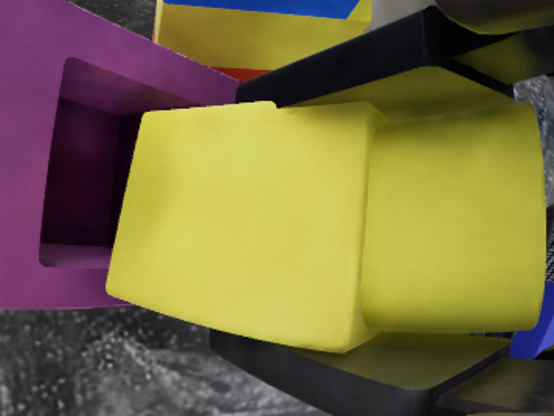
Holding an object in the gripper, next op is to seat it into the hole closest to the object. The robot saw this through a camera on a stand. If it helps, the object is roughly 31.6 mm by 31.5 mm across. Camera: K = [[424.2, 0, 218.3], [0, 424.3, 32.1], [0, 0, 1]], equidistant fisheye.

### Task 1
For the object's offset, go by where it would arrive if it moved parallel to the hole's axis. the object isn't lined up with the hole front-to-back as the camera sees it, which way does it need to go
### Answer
forward, toward the camera
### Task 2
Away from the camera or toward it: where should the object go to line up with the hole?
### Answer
Toward it
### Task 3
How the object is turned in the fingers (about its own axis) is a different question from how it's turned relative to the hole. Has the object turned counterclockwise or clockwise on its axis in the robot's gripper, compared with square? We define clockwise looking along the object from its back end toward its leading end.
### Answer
clockwise
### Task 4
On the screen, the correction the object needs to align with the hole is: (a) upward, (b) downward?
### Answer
(a) upward
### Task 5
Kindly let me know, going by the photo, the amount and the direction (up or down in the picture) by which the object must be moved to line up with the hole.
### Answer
Up, 7 mm
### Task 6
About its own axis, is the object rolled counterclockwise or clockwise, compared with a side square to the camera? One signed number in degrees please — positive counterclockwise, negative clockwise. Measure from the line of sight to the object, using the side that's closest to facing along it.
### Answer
-5
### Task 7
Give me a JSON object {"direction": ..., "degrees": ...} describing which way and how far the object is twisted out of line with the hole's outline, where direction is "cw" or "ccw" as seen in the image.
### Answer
{"direction": "cw", "degrees": 8}
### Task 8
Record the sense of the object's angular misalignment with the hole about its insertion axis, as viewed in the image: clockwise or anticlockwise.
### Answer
clockwise
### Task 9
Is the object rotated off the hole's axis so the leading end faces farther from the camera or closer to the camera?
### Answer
closer
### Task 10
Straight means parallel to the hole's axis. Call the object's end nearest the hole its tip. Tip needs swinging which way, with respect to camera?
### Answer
Away from the camera.
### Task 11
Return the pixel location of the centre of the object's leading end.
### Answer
(184, 217)
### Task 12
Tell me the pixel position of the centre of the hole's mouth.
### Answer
(133, 174)
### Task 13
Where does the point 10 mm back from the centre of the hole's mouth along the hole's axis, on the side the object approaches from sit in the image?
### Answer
(172, 175)
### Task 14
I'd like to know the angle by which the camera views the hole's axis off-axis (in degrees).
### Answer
40
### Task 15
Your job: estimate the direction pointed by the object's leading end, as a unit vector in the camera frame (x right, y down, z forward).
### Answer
[-0.81, 0.18, 0.56]
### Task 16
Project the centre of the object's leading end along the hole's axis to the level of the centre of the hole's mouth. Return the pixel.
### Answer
(166, 216)
